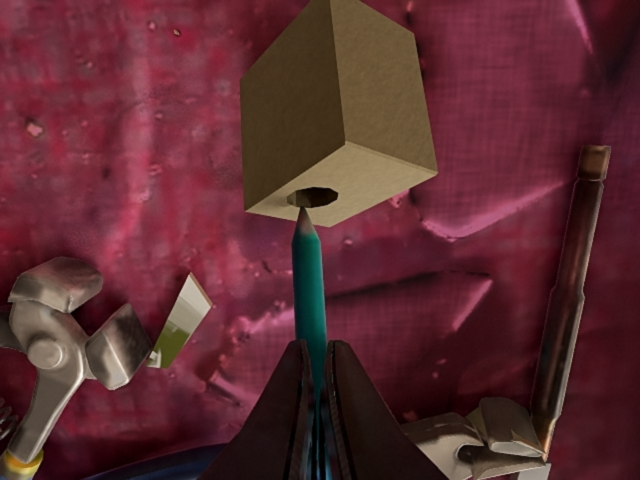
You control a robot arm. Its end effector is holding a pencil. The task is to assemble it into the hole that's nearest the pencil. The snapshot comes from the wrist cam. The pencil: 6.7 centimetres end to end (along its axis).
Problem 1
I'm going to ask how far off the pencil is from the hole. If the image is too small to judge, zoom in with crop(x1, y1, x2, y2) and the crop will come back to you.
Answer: crop(210, 170, 380, 340)
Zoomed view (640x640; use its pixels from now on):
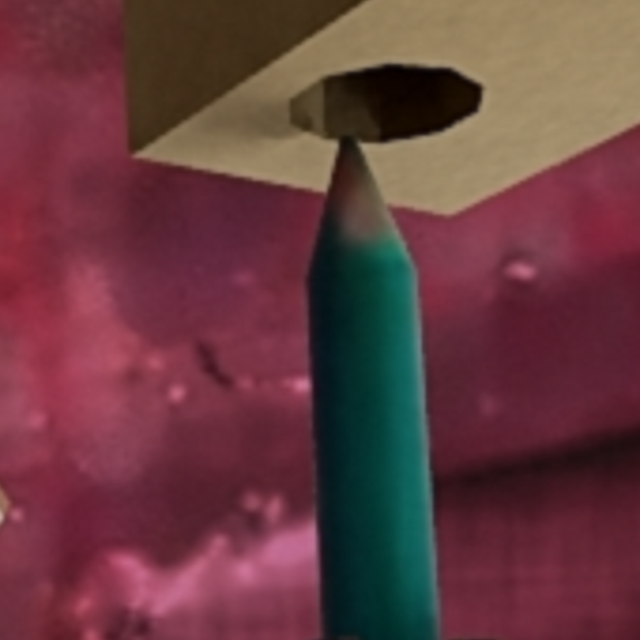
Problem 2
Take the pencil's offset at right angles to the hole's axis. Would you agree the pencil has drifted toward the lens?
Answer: No
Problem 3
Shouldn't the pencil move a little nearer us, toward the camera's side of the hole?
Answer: Yes
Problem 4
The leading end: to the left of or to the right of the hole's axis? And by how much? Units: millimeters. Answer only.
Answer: 2 mm left
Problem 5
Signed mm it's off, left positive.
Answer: 2 mm
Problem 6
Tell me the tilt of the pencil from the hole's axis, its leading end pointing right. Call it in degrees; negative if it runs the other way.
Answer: 1
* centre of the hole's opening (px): x=385, y=105
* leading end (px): x=348, y=137
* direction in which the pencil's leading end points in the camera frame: [-0.06, -0.95, 0.31]
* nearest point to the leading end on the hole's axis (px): x=386, y=117
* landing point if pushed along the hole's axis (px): x=347, y=126
